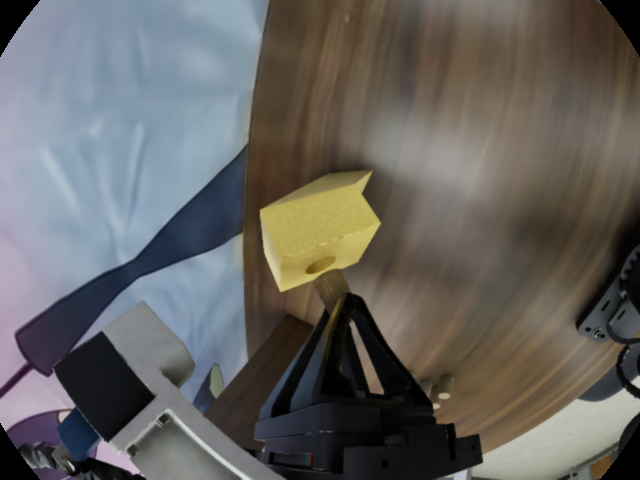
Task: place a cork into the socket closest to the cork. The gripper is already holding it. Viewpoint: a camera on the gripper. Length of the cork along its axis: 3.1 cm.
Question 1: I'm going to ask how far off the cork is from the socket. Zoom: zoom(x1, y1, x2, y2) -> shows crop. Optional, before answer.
zoom(270, 220, 380, 330)
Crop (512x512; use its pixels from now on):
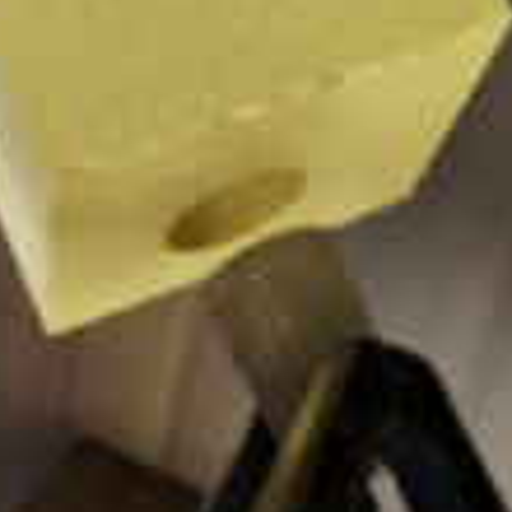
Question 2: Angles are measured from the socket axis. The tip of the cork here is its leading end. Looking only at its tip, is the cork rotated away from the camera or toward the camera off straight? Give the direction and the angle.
Away from the camera, 5°
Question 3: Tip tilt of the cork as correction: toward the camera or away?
As correction, the tip should be tilted 5° toward the camera.
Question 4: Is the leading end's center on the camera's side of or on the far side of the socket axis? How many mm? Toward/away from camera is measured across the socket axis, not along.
camera's side, 13 mm
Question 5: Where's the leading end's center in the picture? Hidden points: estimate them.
(265, 268)
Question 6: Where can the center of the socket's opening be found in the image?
(236, 211)
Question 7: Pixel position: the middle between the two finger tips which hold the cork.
(338, 390)
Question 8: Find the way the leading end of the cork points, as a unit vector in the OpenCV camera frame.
[-0.41, -0.77, 0.48]
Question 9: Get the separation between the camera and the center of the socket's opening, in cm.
17.5 cm
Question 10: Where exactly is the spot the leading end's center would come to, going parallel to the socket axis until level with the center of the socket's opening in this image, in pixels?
(222, 184)
